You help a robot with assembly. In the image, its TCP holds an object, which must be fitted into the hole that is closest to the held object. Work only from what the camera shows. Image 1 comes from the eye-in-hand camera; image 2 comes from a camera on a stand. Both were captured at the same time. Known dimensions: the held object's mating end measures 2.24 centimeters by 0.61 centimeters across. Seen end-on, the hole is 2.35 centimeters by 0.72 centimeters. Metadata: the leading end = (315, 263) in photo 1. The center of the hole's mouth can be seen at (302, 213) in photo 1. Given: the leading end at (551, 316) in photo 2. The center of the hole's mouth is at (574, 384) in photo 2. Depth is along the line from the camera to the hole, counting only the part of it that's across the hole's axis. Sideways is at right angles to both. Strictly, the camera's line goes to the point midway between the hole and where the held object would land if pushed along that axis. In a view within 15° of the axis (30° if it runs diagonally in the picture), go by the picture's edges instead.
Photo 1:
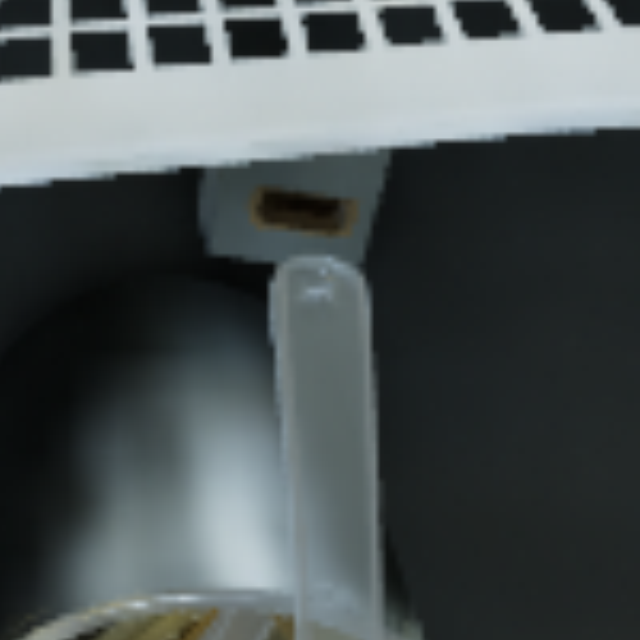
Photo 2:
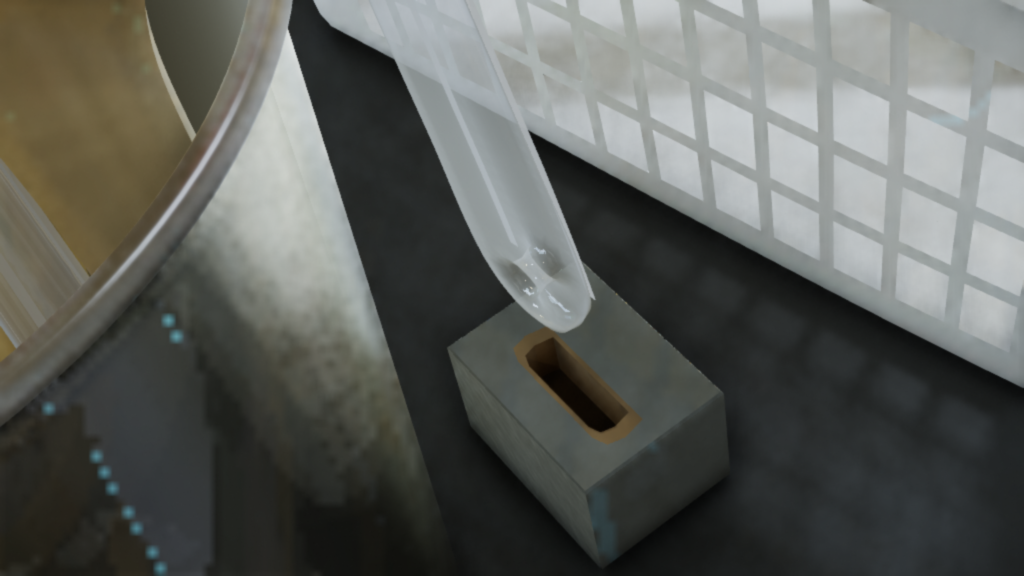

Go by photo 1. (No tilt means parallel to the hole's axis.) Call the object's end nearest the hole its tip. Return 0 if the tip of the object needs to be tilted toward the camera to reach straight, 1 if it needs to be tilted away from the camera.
1
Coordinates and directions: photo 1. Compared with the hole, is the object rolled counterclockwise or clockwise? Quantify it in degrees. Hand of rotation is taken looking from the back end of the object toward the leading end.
Counterclockwise, 6 deg
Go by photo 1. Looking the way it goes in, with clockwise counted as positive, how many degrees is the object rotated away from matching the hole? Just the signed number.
-6
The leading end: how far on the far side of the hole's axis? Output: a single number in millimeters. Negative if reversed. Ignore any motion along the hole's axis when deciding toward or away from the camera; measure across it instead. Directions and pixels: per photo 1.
1.8
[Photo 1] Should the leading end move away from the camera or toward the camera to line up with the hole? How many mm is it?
Toward, 1.8 mm
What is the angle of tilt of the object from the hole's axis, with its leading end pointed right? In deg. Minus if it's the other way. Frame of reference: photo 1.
7
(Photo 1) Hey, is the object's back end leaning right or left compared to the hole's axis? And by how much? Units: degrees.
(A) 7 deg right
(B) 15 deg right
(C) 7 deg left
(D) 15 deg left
C
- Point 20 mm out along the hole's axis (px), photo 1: (314, 249)
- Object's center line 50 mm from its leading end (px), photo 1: (325, 387)
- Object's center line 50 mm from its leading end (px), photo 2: (466, 110)
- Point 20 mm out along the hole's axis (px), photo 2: (560, 317)
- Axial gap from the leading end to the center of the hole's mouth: 22.4 mm
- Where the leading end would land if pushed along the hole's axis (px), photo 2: (567, 392)
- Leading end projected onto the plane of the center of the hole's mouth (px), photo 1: (302, 221)
